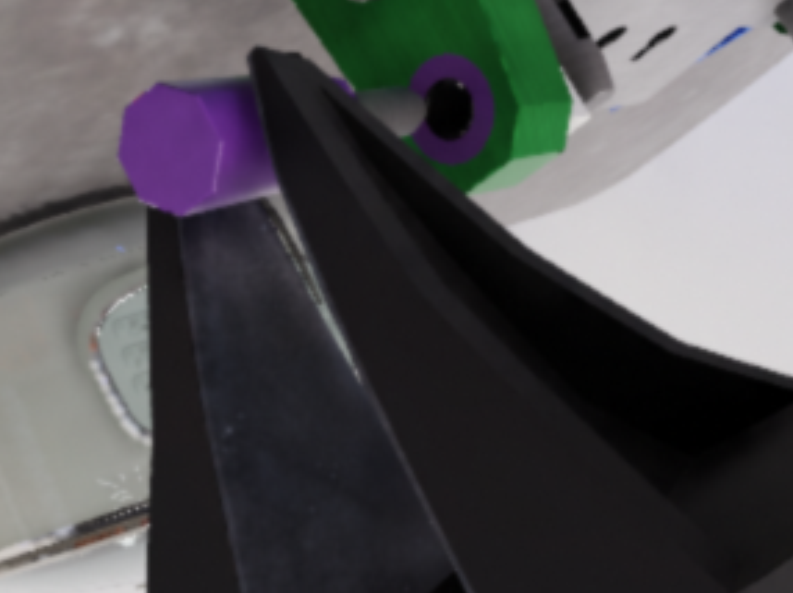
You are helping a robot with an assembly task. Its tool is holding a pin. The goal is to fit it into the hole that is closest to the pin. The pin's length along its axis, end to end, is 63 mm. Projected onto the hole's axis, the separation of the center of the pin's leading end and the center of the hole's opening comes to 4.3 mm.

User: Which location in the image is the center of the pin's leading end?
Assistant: (409, 109)
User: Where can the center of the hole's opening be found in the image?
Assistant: (448, 109)
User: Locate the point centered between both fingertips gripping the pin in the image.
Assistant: (215, 82)
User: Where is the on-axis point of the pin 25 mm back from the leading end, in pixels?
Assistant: (334, 122)
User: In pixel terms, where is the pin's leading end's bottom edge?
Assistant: (411, 129)
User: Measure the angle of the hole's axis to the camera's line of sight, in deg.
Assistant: 39
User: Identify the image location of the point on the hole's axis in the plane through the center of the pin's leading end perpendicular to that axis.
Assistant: (431, 110)
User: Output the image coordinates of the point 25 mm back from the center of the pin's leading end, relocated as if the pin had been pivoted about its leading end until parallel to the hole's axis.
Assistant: (295, 116)
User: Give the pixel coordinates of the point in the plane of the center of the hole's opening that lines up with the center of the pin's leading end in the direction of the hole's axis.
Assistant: (427, 107)
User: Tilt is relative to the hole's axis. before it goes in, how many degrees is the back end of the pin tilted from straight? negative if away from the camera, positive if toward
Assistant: +16°
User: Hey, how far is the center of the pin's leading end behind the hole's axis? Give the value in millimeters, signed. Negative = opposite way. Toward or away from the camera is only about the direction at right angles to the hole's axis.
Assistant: +4.5
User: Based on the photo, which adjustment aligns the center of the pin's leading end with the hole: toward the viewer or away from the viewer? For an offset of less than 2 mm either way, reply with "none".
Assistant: Toward
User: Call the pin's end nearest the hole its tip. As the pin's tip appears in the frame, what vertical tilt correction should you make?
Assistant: Tip tilted down
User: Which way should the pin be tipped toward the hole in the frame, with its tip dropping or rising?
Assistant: dropping
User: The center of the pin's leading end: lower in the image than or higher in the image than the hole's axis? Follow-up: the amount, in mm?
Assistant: 0.5 mm higher
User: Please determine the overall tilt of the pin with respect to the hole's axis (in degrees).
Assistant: 16
